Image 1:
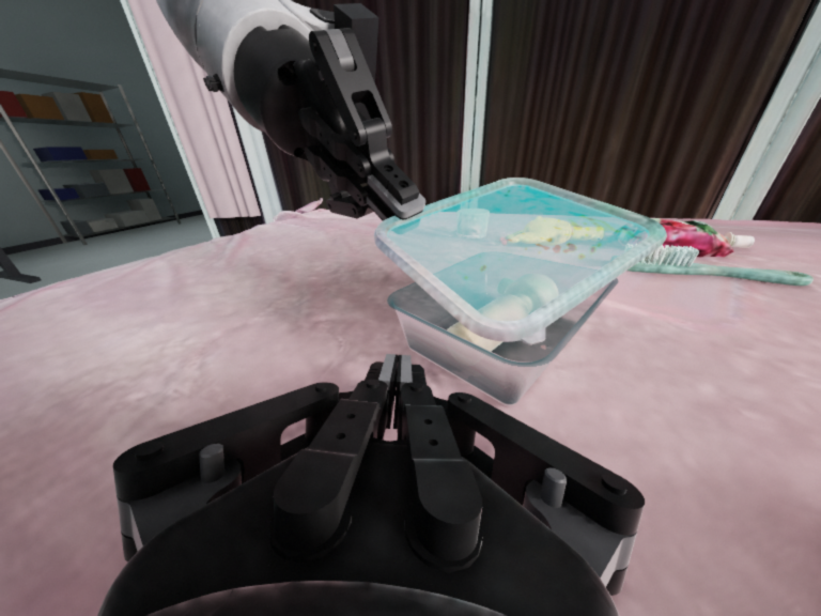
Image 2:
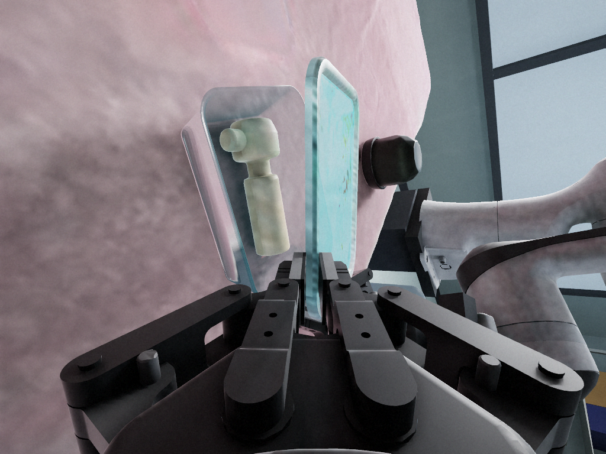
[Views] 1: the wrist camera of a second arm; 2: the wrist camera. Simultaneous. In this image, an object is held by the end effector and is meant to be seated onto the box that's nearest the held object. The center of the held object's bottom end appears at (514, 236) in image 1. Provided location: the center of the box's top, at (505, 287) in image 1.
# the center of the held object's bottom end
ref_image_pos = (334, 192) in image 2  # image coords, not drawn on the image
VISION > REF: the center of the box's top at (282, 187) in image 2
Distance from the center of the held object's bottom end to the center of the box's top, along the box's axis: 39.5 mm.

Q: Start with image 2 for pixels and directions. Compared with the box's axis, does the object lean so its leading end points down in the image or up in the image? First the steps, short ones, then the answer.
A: Leading end at (334, 192)
10 mm back along its center line: (348, 192)
If it were straight, that would be at (347, 190)
The difference has a component of 2.1 px down in the image
At about 1.46 px/mm, that's 2.1 / 1.46 = 1.4 mm
Its tail end leans asin(1.4 / 10) = 8° that way, so its leading end points up in the image
Answer: up
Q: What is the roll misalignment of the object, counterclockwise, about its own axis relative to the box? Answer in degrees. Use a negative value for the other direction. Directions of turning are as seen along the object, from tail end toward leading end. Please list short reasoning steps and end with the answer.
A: Across its leading end, its midline runs from (333, 294) to (334, 73)
Matched to the box, that would run from (337, 288) to (330, 69)
So it's rolled about 8° clockwise
Answer: -8
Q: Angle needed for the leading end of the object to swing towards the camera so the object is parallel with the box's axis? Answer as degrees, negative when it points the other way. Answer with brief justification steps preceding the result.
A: If it were straight, the object would be seen about 61° from end-on
It's seen about 75° from end-on
Its tail end leans 75 - 61 = 14° farther from the camera, so its leading end points closer to the camera
Answer: -14
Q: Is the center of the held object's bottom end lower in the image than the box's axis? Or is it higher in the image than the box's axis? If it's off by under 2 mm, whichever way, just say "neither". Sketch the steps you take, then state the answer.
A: Leading end at (334, 192), box at (282, 187)
Gap along the axis ≈ 39.5 mm
Pushed straight on, it lands at (290, 197)
Its miss has a component of 10.8 px down in the image
Scale that way ≈ 1.31 px/mm
Offset = 10.8 / 1.31 = 8.2 mm
Answer: lower
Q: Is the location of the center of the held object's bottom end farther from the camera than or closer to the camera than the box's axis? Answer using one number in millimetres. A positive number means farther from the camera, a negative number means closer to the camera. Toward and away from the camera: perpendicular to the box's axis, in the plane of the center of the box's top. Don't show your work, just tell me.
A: 7.1
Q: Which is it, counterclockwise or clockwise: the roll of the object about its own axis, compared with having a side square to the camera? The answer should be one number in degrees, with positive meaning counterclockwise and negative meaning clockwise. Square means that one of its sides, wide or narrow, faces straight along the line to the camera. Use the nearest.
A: 4
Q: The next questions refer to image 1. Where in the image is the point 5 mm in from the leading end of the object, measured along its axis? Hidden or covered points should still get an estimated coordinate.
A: (516, 229)
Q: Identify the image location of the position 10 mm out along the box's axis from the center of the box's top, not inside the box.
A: (506, 274)
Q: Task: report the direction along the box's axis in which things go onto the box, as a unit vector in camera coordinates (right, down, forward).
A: [0.04, 0.87, 0.49]
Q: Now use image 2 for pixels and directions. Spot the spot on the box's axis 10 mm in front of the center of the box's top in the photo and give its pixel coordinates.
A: (293, 186)
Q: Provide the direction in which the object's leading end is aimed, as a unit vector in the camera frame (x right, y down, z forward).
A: [-0.93, -0.05, 0.35]
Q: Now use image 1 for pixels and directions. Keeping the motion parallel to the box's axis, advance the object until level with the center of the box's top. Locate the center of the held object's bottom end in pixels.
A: (506, 293)
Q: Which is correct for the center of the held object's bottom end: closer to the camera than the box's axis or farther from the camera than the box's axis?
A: closer
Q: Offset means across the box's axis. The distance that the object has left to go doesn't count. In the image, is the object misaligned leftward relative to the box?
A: No
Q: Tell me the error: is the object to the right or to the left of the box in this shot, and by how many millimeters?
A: To the right, 1.3 millimeters
